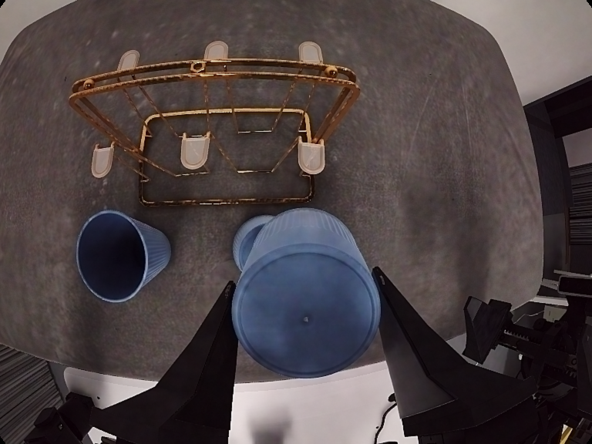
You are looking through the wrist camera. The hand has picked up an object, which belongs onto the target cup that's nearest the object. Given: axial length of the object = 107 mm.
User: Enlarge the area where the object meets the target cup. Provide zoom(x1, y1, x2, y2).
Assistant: zoom(180, 144, 480, 444)
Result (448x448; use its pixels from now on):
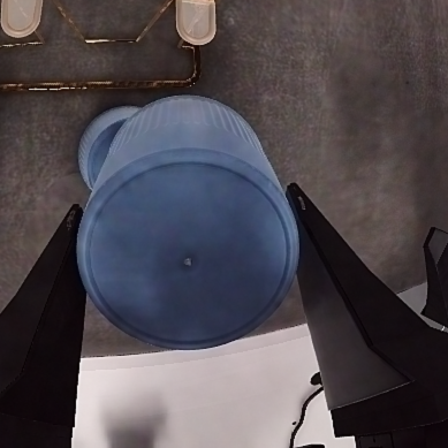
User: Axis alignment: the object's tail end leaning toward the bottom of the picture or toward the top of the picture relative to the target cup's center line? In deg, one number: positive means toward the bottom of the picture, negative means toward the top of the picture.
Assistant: +5
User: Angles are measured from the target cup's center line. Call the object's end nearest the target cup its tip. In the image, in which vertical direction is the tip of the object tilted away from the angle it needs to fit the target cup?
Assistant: Up
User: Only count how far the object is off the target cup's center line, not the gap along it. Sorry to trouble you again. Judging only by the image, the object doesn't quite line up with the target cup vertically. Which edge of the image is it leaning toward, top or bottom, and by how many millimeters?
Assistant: Bottom, 3.4 mm
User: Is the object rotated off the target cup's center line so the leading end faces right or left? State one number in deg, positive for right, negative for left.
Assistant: +11
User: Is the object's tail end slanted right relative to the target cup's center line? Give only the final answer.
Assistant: No
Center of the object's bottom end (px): (185, 176)
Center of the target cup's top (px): (137, 167)
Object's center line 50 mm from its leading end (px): (186, 202)
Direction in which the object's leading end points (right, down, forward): [0.03, -0.04, 1.00]
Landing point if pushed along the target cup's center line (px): (180, 173)
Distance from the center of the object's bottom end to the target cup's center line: 24.0 mm
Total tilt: 12°
